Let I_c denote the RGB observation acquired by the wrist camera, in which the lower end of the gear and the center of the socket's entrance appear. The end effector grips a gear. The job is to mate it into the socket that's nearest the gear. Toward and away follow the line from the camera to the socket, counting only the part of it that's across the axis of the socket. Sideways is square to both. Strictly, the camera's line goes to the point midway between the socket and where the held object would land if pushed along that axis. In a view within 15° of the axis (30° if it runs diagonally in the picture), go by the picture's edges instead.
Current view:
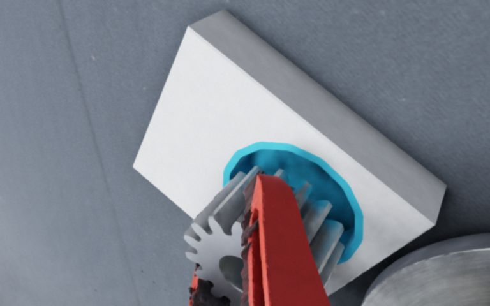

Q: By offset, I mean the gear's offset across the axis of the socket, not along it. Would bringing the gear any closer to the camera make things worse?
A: No
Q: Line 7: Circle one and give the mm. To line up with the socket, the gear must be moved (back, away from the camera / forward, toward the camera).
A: Forward, toward the camera, 1.9 mm
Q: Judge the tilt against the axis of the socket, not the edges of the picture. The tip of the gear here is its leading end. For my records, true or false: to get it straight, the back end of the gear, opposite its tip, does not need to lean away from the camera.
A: True
